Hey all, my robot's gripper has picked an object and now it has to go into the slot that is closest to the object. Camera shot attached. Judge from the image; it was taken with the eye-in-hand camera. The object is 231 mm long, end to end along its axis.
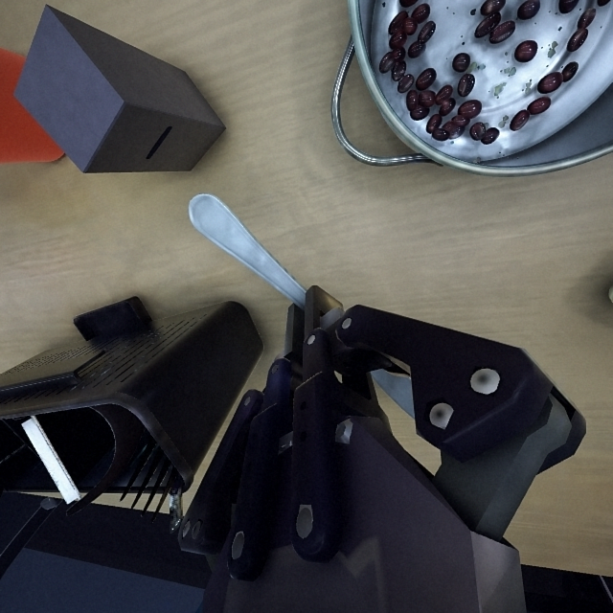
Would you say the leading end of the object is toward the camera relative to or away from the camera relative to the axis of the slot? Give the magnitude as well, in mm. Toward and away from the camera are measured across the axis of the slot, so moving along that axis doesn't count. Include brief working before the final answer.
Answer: Leading end at (191, 200), slot at (158, 143)
Gap along the axis ≈ 30.1 mm
Pushed straight in, it lands at (145, 143)
Its miss has a component of 7.5 px toward the camera
Scale that way ≈ 1.22 px/mm
Offset = 7.5 / 1.22 = 6.1 mm
Answer: toward, 6.1 mm

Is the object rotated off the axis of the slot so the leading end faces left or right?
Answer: left

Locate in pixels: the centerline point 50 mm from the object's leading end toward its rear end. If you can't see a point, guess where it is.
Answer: (271, 271)

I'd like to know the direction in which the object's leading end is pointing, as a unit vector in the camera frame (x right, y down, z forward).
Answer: [-0.73, -0.65, -0.20]

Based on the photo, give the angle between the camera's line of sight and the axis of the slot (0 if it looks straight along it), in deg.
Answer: 64°

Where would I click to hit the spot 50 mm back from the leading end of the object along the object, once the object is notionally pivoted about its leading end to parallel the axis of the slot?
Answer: (258, 282)
